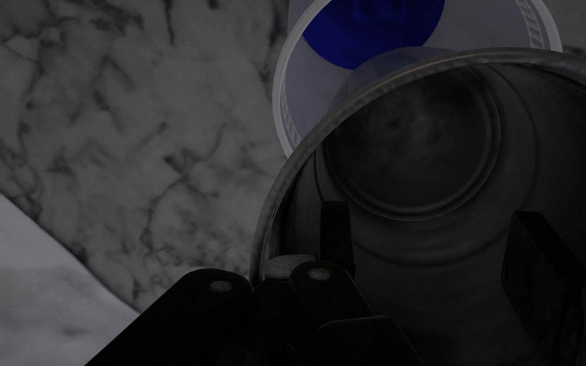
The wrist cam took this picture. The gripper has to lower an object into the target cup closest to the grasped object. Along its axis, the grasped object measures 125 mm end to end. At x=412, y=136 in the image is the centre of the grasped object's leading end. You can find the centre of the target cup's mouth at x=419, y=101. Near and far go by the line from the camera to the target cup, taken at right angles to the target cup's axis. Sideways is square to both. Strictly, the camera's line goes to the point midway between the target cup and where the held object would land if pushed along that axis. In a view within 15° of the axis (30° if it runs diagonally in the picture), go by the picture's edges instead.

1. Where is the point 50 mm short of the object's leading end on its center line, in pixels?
x=433, y=180
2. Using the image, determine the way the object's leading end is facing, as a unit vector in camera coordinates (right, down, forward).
[0.04, -0.33, 0.94]
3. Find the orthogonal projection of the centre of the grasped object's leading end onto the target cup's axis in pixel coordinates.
x=431, y=126
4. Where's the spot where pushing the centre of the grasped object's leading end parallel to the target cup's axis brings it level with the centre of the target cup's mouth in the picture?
x=401, y=111
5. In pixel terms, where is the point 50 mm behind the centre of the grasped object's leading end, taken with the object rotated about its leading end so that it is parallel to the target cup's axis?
x=446, y=215
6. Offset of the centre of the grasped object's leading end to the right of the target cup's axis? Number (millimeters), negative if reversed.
-8.0
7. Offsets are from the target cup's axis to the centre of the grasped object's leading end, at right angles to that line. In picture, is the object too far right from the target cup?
No
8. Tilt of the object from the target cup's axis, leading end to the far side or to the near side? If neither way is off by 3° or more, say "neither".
Far side
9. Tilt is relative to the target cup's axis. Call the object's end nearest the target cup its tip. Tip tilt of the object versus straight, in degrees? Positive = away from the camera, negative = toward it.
+15°
